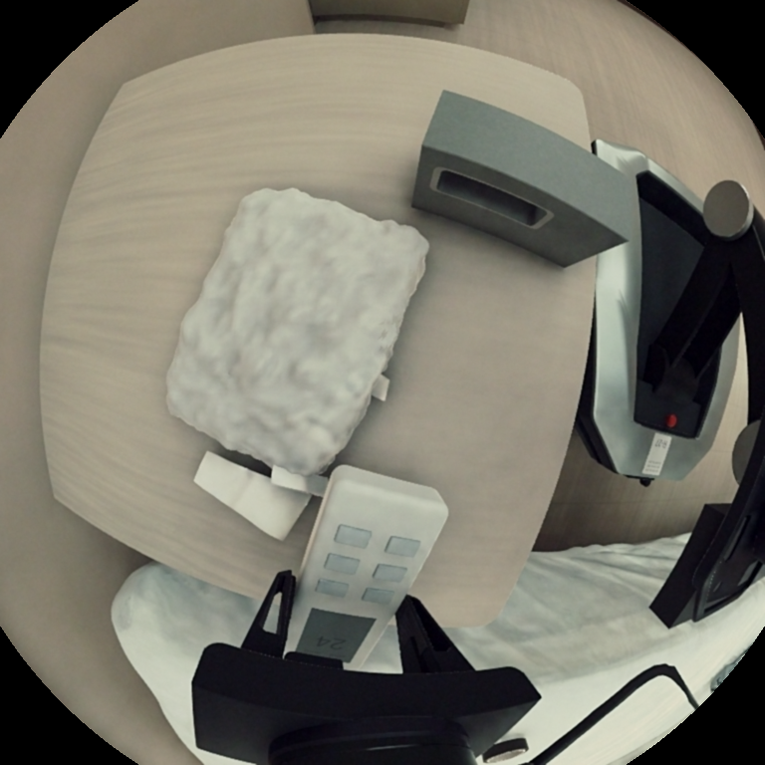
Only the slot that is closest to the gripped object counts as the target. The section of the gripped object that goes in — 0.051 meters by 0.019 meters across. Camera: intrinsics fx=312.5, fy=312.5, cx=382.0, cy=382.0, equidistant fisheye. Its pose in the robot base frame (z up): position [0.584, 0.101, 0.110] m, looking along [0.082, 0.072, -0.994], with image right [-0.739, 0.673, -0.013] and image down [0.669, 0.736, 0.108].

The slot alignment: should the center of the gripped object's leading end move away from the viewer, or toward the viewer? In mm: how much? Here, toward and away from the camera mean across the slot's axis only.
13.6 mm away
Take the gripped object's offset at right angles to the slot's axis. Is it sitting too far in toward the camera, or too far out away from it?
Too far in toward the camera
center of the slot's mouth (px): (491, 198)
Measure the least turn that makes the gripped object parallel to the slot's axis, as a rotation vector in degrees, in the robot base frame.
[-1, 1, 2]
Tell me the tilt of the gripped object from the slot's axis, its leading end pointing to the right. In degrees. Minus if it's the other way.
2
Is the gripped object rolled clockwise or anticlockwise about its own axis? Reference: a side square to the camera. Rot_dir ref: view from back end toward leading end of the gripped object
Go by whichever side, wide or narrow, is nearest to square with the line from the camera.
clockwise
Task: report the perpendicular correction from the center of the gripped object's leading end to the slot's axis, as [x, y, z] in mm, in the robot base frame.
[-2.8, 4.8, -12.8]
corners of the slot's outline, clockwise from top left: (441, 168), (549, 212), (531, 227), (435, 189)
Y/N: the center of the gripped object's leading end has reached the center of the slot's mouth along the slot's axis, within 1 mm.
no
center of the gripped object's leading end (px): (394, 484)
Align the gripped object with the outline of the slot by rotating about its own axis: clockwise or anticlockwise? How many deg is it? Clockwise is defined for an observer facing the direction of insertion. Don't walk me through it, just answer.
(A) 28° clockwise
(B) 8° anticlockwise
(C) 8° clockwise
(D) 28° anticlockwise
B
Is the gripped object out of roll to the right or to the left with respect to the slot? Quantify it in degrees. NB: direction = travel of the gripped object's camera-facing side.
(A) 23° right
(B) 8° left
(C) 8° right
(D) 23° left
C
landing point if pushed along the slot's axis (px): (488, 181)
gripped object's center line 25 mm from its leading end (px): (374, 531)
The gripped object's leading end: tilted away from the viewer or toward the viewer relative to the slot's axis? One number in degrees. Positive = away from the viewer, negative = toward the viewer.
2
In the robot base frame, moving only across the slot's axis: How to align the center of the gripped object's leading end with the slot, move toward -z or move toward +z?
-z
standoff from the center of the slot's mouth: 136.2 mm
